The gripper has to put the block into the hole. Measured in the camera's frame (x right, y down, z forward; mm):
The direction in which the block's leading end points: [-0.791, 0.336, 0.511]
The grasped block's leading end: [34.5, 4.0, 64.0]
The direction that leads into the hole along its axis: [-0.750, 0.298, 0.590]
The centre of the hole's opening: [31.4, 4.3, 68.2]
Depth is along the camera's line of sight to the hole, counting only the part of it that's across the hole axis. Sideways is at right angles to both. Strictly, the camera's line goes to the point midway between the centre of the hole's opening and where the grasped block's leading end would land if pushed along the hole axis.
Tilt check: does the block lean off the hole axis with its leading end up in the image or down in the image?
Down
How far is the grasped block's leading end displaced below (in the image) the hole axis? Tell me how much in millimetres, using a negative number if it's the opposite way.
1
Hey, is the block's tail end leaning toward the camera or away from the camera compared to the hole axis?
Away
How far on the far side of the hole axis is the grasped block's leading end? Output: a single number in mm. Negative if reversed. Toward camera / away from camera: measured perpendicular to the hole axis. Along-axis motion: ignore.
-1
